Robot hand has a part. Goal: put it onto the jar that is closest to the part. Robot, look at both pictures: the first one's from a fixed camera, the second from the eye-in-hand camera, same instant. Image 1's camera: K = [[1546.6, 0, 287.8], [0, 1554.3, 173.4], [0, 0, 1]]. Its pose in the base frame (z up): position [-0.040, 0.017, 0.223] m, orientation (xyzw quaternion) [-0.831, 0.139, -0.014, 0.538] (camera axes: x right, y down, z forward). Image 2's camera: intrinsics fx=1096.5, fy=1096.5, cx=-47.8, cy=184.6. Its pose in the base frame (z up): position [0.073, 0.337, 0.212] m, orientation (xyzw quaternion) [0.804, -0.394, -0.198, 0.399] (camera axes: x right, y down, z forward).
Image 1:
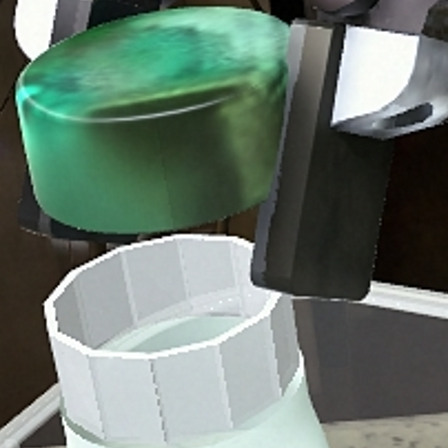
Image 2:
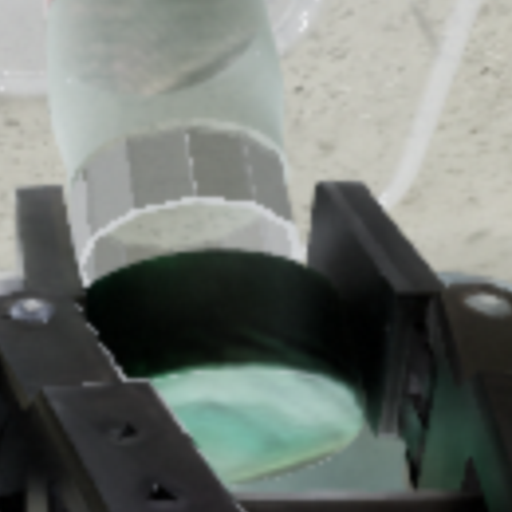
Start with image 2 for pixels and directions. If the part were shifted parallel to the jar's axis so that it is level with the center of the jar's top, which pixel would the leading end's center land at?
[184, 233]
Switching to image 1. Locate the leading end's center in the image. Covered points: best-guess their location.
[175, 167]
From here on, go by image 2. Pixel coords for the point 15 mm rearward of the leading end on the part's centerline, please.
[211, 419]
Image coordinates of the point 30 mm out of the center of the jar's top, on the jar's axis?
[213, 436]
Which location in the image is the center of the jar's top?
[187, 263]
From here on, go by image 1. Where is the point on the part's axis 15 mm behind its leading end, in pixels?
[158, 72]
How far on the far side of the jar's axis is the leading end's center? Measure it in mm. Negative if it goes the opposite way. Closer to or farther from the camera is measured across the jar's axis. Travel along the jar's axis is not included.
7.1
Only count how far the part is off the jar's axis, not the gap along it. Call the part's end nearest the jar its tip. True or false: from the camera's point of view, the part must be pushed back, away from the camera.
False
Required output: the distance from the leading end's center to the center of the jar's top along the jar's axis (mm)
16.2 mm
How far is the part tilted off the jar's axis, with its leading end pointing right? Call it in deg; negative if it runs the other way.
0.1
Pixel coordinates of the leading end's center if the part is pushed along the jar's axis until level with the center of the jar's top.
[192, 264]
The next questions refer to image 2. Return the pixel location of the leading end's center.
[197, 324]
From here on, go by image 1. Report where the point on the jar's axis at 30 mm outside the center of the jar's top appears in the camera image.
[130, 103]
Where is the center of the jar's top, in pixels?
[165, 292]
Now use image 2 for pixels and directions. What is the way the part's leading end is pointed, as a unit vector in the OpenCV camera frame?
[0.01, -0.80, 0.60]
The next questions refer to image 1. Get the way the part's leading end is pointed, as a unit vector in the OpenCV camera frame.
[0.13, 0.90, 0.42]
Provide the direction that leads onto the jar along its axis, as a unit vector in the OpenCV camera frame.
[0.13, 0.90, 0.42]
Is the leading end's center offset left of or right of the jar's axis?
right
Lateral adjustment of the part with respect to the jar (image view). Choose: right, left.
Left
